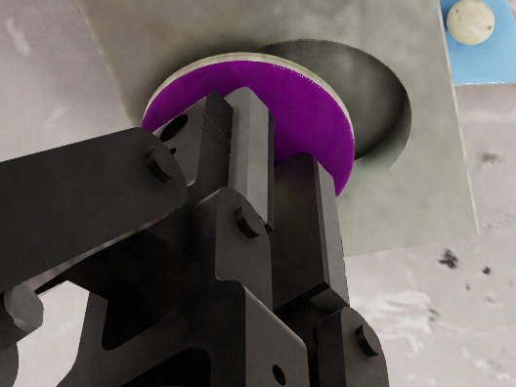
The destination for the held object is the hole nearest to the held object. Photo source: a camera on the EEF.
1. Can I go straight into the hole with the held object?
Not yet. Swing the held object's tail end 3° to the right and 6° away from the viewer, pivoting on its leading end. Shift the held object 11 mm to the right. Then push it straight in.

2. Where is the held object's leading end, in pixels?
[247, 141]

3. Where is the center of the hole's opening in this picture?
[303, 125]

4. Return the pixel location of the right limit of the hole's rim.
[411, 123]

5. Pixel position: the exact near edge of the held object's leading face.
[243, 50]

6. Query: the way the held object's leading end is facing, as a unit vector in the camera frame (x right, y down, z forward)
[0.08, -0.52, 0.85]

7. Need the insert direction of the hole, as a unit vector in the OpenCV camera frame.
[0.02, -0.61, 0.79]

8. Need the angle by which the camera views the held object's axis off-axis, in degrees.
36°

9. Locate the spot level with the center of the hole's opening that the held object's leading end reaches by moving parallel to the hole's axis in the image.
[247, 125]
